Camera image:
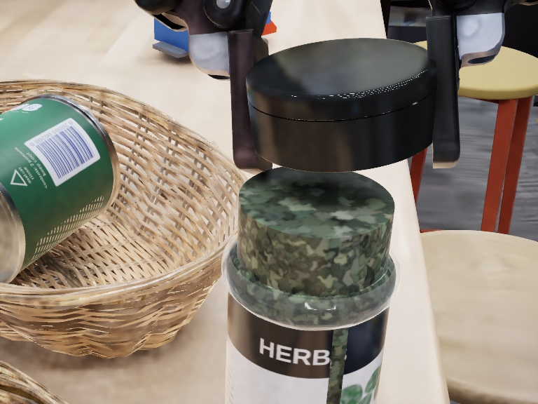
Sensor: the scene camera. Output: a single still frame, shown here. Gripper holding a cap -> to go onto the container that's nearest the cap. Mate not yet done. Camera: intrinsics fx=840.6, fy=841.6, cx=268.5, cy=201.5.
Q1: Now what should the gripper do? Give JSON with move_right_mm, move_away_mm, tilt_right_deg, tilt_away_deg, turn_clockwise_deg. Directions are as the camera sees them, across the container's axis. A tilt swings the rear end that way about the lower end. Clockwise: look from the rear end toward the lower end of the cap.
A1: {"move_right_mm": -6.0, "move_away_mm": -13.1, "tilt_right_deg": 9, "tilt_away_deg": -1, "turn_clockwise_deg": 0}

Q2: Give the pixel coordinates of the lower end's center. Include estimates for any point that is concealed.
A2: (344,134)

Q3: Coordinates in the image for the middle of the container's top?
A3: (316,198)

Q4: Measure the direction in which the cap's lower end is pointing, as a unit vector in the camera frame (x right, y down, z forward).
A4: [0.11, 0.89, 0.44]

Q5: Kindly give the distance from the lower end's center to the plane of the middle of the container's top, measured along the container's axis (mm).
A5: 13.5

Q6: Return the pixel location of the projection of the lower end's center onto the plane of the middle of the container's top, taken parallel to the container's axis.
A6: (340,178)
